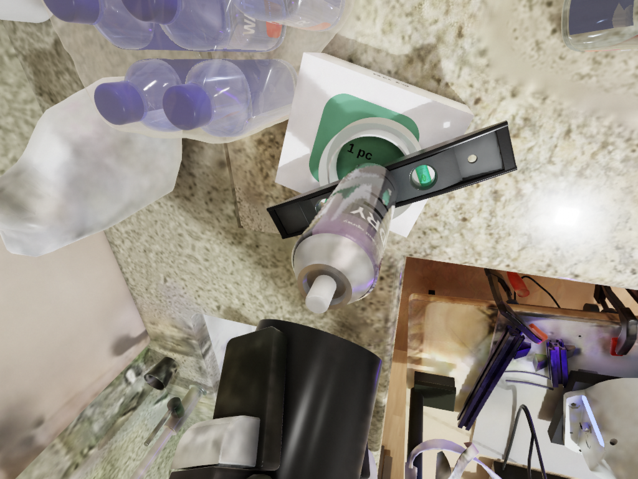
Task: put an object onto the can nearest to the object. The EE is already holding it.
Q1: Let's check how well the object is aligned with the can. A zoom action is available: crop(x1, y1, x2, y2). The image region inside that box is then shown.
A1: crop(220, 220, 470, 470)
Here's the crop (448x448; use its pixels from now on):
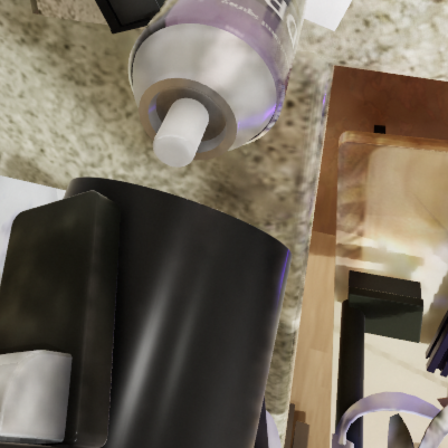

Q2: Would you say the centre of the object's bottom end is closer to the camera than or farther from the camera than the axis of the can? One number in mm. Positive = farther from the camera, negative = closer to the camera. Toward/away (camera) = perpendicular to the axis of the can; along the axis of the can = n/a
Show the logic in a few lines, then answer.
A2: Leading end at (177, 221), can at (171, 152)
Gap along the axis ≈ 25.5 mm
Pushed straight on, it lands at (206, 147)
Its miss has a component of 19.3 px closer to the camera
Scale that way ≈ 2.7 px/mm
Offset = 19.3 / 2.7 = 7.1 mm
Final answer: -7.1

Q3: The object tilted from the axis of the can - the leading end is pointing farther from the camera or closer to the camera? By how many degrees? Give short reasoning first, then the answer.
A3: If it were straight, the object would be seen about 52° from end-on
It's seen about 80° from end-on
Its tail end leans 80 - 52 = 28° farther from the camera, so its leading end points closer to the camera
Final answer: 28 degrees closer

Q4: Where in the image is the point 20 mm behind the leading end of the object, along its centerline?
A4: (148, 316)

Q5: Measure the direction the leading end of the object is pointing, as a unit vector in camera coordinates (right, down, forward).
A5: [0.30, -0.83, 0.46]

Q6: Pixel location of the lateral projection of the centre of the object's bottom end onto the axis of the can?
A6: (138, 224)
